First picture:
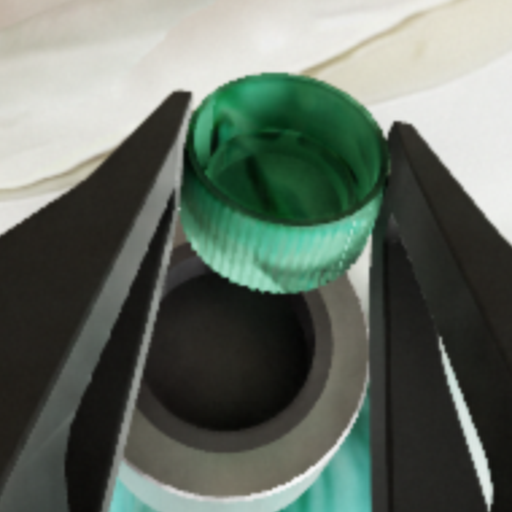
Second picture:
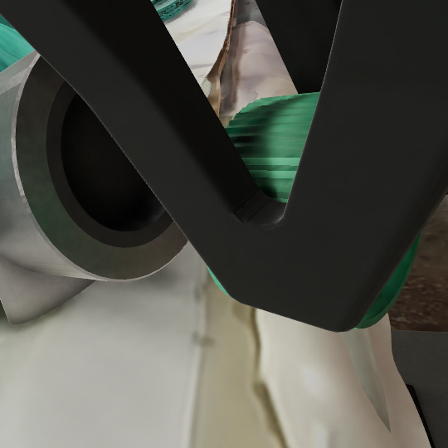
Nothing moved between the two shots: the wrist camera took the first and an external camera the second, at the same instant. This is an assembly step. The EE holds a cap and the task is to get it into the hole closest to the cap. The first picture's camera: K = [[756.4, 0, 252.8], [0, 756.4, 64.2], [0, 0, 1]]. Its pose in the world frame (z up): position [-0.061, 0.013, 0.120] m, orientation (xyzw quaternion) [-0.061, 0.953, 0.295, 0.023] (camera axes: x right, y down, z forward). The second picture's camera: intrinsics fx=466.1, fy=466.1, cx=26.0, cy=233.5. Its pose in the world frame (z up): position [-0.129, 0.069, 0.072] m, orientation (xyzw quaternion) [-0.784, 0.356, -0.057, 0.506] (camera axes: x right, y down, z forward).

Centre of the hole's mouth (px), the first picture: [226, 334]
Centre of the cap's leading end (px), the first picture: [274, 211]
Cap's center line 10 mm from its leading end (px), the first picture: [282, 171]
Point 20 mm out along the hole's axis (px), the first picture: [231, 291]
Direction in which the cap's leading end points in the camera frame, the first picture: [-0.11, 0.74, 0.67]
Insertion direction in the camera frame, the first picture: [-0.08, 0.63, 0.78]
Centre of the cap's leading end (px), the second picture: [256, 202]
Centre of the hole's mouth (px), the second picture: [125, 152]
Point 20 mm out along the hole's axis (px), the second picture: [206, 133]
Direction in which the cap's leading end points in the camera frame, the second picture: [-0.56, -0.13, 0.82]
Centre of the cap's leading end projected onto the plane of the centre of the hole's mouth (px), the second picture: [130, 211]
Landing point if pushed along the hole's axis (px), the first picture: [260, 280]
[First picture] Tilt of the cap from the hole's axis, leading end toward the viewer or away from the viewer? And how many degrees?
9° toward
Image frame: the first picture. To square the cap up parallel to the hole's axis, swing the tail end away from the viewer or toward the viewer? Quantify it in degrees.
9° toward
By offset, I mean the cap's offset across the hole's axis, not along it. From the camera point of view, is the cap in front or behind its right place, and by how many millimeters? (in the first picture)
Behind, 11.4 mm
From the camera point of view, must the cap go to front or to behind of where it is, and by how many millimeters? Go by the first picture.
To front, 11.4 mm
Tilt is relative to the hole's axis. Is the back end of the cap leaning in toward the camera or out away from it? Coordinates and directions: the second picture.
away
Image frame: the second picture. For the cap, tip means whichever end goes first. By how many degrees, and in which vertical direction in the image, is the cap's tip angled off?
9° up
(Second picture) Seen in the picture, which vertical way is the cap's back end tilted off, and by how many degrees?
Down, 9°
